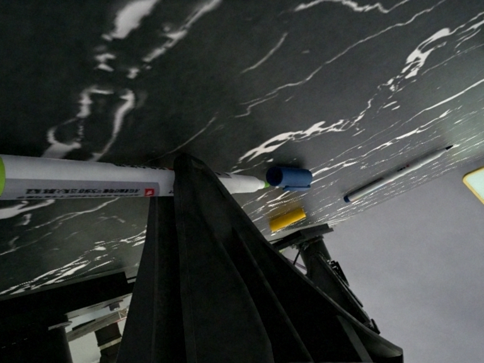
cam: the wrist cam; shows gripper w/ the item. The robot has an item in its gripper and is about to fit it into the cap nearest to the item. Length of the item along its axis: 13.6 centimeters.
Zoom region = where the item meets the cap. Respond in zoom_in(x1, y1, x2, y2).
zoom_in(220, 130, 320, 230)
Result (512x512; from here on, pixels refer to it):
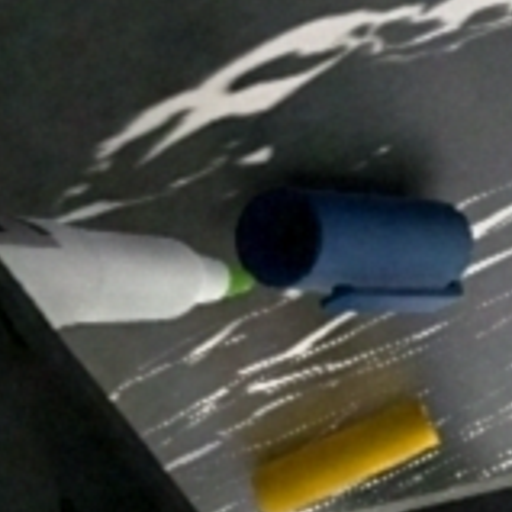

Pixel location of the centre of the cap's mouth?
(277, 238)

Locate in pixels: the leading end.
(249, 280)

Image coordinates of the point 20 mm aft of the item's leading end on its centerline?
(148, 278)

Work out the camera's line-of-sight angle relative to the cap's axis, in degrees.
28.5 degrees

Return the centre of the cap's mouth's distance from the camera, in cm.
18.9 cm

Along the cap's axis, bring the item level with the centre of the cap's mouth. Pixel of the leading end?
(259, 281)

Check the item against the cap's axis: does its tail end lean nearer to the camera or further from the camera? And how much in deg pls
Nearer, 0.1 degrees

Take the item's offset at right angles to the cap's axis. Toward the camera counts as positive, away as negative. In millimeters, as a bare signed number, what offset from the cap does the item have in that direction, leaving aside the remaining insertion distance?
-2.0

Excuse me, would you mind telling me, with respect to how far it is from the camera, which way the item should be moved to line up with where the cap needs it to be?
Nearer the camera

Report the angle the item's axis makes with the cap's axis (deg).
0.2 degrees
